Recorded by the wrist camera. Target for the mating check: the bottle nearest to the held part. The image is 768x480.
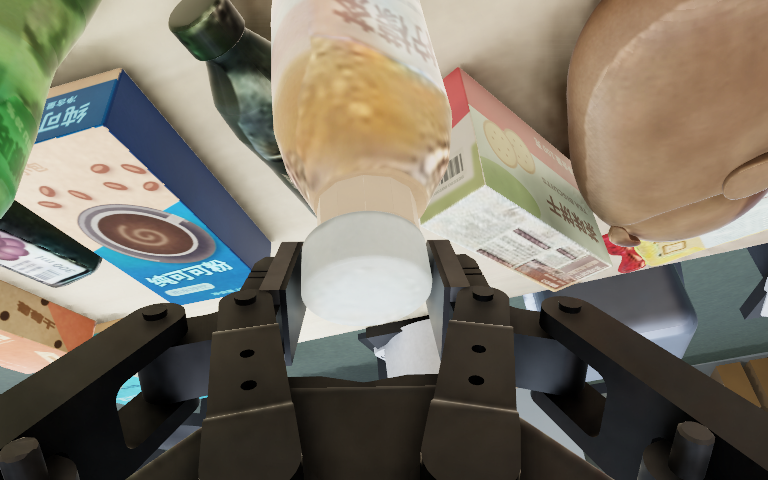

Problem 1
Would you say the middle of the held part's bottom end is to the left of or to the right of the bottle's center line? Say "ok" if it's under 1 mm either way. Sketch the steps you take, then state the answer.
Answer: Leading end at [363, 250], bottle at [369, 240]
Gap along the axis ≈ 4.9 mm
Pushed straight on, it lands at [363, 237]
Its miss has a component of 6.1 px left
Scale that way ≈ 3.11 px/mm
Offset = 6.1 / 3.11 = 2.0 mm
Answer: Left
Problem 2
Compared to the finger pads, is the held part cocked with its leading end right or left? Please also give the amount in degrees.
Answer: Left, 4 deg
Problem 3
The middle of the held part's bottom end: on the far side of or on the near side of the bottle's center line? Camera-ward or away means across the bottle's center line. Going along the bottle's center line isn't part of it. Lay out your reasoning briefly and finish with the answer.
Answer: Leading end at [363, 250], bottle at [369, 240]
Gap along the axis ≈ 4.9 mm
Pushed straight on, it lands at [363, 237]
Its miss has a component of 3.5 px to the near side
Scale that way ≈ 1.68 px/mm
Offset = 3.5 / 1.68 = 2.1 mm
Answer: Near side
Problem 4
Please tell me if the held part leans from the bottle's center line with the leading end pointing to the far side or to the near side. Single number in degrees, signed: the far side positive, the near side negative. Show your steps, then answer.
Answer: Leading end at [363, 250]
10 mm back along its center line: [366, 276]
If it were straight, that would be at [365, 278]
The difference has a component of 1.5 px to the near side
At about 1.56 px/mm, that's 1.5 / 1.56 = 1.0 mm
Its rear end leans asin(1.0 / 10) = 6° that way, so its leading end points to the far side
Answer: 6
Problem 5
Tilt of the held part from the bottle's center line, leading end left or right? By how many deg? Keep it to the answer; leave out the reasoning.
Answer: Left, 1 deg
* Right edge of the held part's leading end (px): [425, 245]
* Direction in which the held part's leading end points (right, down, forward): [-0.09, -0.79, 0.61]
